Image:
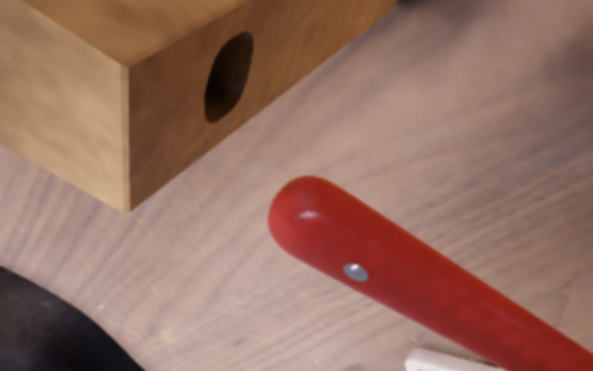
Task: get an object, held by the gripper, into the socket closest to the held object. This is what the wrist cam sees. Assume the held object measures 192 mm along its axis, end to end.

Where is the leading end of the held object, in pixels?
[275, 198]

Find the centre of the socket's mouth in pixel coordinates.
[228, 79]

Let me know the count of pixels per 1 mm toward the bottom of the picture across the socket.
5.9

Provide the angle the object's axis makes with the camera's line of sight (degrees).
81°

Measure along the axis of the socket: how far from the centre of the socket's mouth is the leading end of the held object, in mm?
17 mm

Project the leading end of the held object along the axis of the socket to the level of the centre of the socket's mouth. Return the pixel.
[170, 132]

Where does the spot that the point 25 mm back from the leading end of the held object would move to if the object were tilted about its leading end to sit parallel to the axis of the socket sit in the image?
[409, 281]

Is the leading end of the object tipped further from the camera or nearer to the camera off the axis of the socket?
nearer

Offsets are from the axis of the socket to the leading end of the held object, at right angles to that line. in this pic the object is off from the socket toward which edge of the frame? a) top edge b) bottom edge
b

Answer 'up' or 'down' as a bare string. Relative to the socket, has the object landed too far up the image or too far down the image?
down

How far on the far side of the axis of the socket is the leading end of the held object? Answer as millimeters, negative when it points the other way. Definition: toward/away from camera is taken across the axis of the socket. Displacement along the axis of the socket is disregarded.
-6
